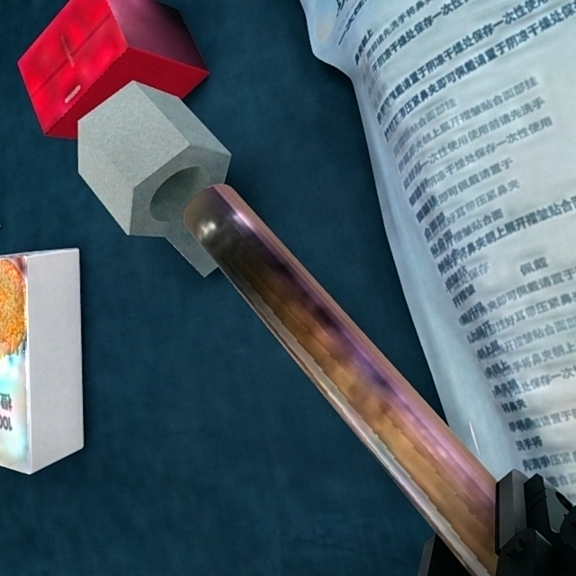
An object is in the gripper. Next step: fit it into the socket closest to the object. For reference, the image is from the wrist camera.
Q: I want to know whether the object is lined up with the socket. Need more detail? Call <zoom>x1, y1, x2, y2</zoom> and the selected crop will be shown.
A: <zoom>120, 60, 390, 330</zoom>
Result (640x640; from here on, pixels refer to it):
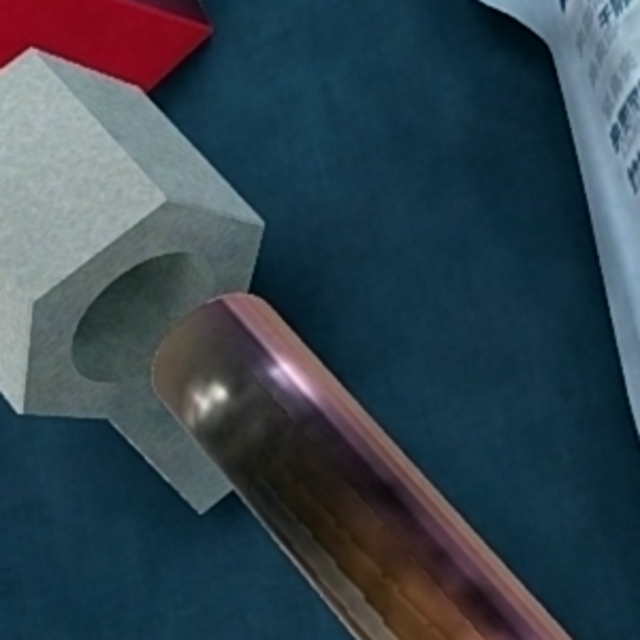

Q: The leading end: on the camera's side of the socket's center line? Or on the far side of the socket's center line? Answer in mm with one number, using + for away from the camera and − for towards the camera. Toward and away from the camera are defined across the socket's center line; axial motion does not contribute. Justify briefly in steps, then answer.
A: Leading end at (209, 345), socket at (144, 319)
Gap along the axis ≈ 10.8 mm
Pushed straight in, it lands at (172, 303)
Its miss has a component of 6.1 px away from the camera
Scale that way ≈ 3.29 px/mm
Offset = 6.1 / 3.29 = 1.9 mm
Final answer: +1.9

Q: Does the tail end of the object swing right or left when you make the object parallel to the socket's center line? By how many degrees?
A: 0°

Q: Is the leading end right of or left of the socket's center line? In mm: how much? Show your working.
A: Leading end at (209, 345), socket at (144, 319)
Gap along the axis ≈ 10.8 mm
Pushed straight in, it lands at (172, 303)
Its miss has a component of 31.2 px right
Scale that way ≈ 5.92 px/mm
Offset = 31.2 / 5.92 = 5.3 mm
Final answer: Right, 5.3 mm

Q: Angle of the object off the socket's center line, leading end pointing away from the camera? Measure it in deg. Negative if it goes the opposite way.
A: +4

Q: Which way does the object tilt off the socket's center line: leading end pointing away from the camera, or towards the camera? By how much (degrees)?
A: Away, 4°

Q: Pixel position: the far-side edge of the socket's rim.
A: (174, 352)

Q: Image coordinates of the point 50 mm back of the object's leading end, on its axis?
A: (388, 553)

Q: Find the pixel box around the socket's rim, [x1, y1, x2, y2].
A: [71, 252, 214, 382]

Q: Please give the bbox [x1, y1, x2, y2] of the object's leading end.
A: [147, 288, 268, 399]

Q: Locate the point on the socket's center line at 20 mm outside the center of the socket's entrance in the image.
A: (213, 399)

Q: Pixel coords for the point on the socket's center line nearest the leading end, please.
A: (181, 362)
